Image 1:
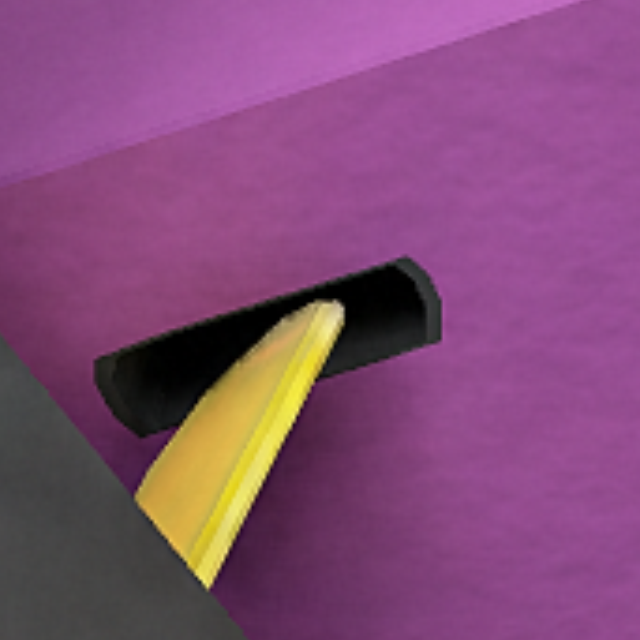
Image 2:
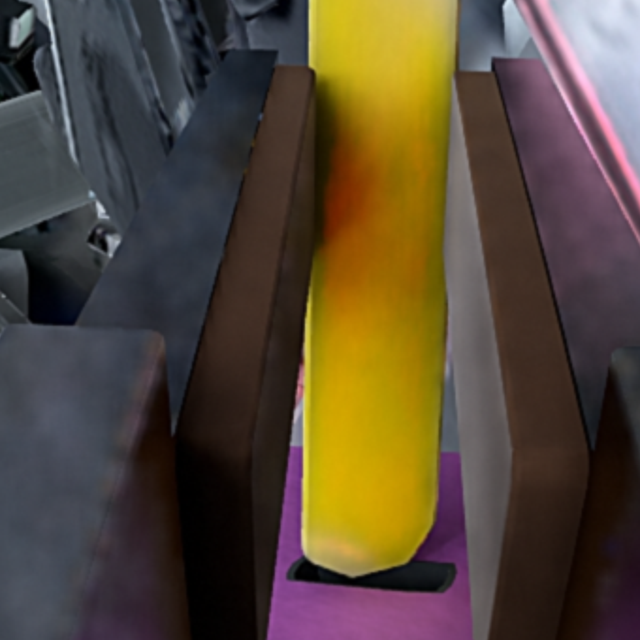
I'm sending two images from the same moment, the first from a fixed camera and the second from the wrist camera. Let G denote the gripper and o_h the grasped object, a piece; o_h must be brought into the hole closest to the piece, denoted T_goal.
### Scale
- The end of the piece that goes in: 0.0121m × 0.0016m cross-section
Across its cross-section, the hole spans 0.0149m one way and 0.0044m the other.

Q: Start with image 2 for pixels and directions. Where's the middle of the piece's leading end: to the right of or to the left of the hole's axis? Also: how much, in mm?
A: Left, 0.6 mm
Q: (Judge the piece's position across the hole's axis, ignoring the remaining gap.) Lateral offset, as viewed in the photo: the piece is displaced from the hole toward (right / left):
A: Left
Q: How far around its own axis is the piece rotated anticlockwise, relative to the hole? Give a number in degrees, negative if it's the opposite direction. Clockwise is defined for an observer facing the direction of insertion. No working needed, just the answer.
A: 26.5
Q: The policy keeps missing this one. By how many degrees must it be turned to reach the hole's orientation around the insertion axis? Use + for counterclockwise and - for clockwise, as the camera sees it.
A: -26.5°
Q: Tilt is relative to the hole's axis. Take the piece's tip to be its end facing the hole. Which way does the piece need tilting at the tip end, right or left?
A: Right
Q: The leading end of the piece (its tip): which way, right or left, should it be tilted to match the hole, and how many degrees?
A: Right, 10.4°
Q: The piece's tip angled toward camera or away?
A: away
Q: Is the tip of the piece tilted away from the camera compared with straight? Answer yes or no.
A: yes
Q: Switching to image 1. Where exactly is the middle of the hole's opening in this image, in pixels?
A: (271, 347)
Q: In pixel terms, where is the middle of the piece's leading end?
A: (279, 336)
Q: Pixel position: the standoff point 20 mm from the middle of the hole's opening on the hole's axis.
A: (218, 580)
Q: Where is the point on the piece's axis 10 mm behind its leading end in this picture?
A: (212, 458)
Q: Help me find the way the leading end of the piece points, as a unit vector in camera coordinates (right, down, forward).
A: [0.07, -0.50, 0.86]
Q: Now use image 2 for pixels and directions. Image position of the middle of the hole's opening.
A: (370, 572)
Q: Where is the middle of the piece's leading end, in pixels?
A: (364, 575)
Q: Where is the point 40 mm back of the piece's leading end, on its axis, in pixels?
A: (377, 162)
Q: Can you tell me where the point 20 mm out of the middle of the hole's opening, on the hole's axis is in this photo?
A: (332, 382)
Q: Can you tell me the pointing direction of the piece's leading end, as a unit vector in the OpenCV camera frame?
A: [-0.01, 0.91, 0.40]
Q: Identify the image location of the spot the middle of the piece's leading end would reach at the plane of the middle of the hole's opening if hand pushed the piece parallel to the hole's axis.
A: (364, 574)
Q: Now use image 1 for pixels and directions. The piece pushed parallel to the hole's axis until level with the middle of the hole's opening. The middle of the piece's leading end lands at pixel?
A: (279, 338)
